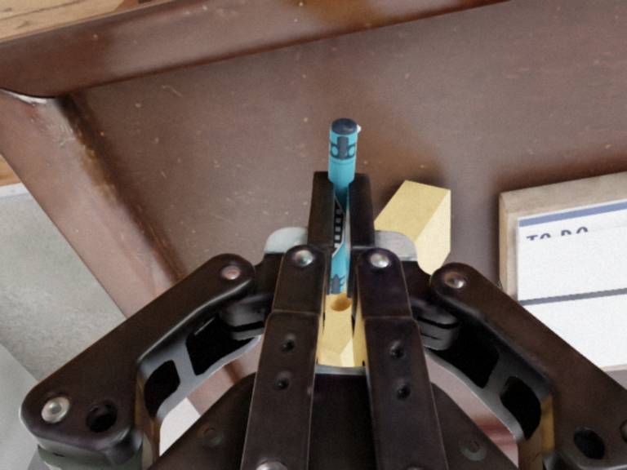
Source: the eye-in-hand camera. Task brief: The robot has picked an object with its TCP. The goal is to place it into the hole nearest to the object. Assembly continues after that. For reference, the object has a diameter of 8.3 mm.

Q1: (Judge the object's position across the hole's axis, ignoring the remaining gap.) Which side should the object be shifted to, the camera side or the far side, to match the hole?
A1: The far side, 3 mm.

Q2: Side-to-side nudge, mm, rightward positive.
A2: 1 mm

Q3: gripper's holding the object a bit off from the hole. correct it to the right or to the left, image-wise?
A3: to the right

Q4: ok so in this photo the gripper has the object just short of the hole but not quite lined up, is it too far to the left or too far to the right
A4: too far to the left

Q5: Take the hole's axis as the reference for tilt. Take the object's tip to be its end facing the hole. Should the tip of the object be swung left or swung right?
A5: It should be swung right.

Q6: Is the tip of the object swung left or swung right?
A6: It's swung left.

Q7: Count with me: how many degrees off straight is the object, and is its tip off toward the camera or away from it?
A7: 3 degrees, away from the camera.

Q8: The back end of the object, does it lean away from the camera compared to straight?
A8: No
